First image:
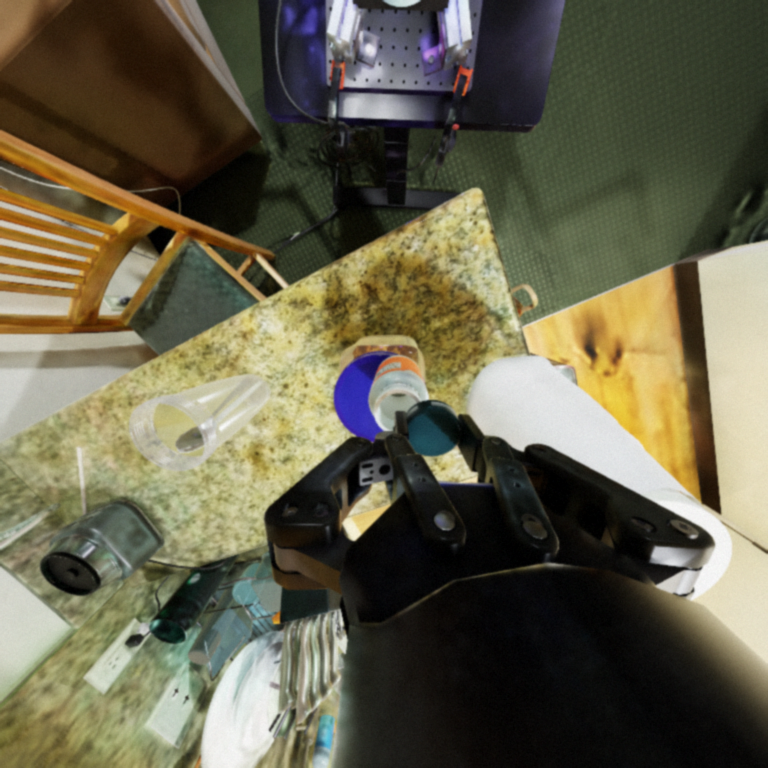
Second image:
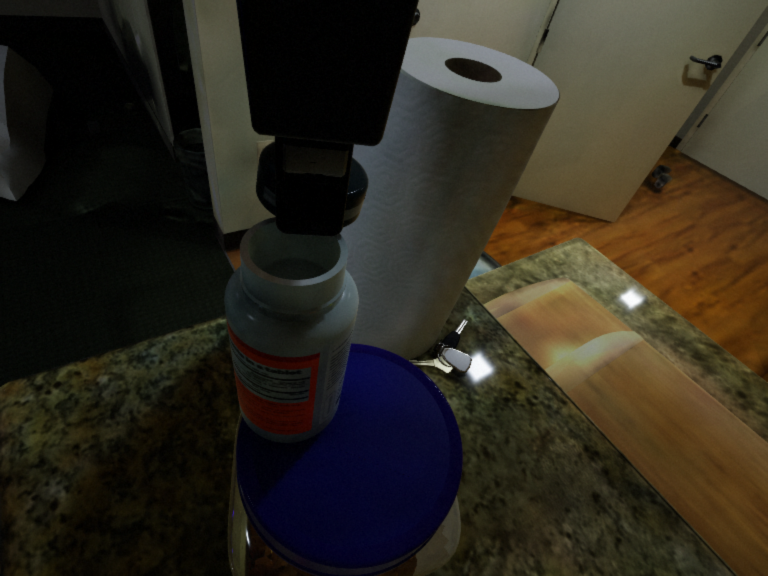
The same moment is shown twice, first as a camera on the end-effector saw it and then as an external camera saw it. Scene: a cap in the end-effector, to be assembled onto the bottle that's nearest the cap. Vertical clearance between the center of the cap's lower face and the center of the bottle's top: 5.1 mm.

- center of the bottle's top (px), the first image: (398, 413)
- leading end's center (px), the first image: (430, 423)
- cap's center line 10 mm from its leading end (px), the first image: (432, 431)
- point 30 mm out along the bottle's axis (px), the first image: (398, 433)
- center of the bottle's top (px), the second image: (295, 247)
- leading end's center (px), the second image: (309, 197)
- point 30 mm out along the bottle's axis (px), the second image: (297, 169)
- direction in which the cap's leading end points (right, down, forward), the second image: [-0.30, 0.69, 0.66]
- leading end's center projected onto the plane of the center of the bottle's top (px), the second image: (309, 209)
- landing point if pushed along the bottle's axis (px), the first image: (429, 420)
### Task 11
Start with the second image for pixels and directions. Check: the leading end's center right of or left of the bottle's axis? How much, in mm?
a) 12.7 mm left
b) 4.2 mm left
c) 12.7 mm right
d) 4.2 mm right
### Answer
d
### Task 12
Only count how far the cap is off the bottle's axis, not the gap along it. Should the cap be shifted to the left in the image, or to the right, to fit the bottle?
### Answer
It should be shifted to the left.
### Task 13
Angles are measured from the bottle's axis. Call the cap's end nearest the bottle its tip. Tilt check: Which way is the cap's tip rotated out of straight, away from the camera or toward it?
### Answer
The tip is rotated 1.5° toward the camera.
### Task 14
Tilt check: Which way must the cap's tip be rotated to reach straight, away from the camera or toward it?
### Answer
The tip must be rotated 1.5° away from the camera.
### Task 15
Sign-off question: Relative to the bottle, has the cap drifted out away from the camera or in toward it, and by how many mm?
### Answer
Out away from the camera, 22.7 mm
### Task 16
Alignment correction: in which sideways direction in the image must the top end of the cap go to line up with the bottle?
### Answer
Left
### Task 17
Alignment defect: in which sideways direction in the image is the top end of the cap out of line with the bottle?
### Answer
Right
